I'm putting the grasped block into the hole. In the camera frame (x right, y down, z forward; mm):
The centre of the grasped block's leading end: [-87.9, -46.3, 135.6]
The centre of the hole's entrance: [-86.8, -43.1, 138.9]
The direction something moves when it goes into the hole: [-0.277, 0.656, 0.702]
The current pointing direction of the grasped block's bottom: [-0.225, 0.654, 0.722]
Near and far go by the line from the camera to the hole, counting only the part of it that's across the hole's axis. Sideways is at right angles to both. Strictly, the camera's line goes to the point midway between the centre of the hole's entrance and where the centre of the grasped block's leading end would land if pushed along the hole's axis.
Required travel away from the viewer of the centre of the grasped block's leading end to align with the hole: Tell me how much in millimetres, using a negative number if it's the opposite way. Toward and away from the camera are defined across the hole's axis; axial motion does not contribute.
-1.2

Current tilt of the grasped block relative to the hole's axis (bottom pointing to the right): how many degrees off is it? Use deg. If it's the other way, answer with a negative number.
3

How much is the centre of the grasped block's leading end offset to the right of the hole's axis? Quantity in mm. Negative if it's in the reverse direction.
-2.0
